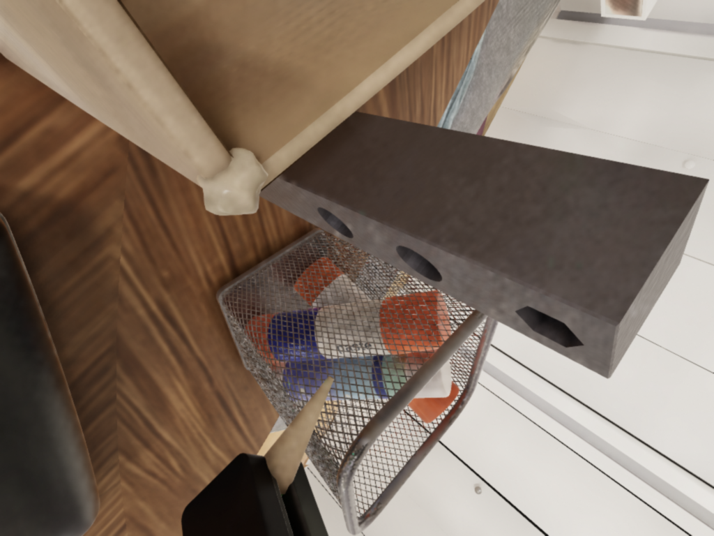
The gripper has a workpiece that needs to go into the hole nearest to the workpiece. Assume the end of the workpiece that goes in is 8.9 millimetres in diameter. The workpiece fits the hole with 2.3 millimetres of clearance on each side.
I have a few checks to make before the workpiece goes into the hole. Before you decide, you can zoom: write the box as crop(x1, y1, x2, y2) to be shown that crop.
crop(170, 120, 560, 510)
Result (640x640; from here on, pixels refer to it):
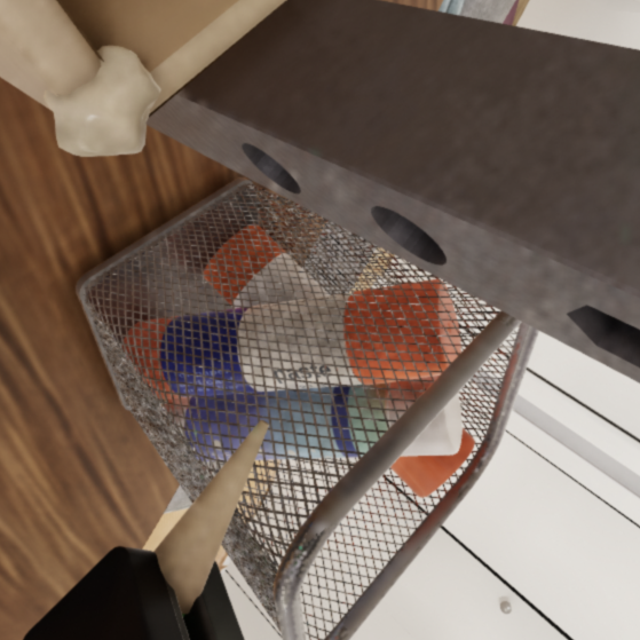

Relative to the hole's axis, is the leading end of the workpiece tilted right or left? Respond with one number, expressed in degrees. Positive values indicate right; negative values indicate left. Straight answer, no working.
-7

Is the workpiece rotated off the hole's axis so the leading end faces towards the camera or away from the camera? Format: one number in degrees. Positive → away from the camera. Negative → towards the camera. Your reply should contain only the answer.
-5

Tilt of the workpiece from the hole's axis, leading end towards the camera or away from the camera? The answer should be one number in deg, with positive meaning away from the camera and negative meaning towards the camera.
-5

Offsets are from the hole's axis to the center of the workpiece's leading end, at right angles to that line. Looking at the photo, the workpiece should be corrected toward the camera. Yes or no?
No

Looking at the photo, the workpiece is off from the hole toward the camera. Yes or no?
Yes
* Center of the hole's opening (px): (407, 236)
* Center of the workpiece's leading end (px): (265, 422)
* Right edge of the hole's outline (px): (445, 264)
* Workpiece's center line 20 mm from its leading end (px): (186, 555)
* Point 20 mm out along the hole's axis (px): (325, 344)
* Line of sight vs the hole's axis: 74°
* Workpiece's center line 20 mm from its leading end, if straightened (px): (168, 547)
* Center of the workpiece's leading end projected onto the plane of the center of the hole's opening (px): (409, 233)
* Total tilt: 8°
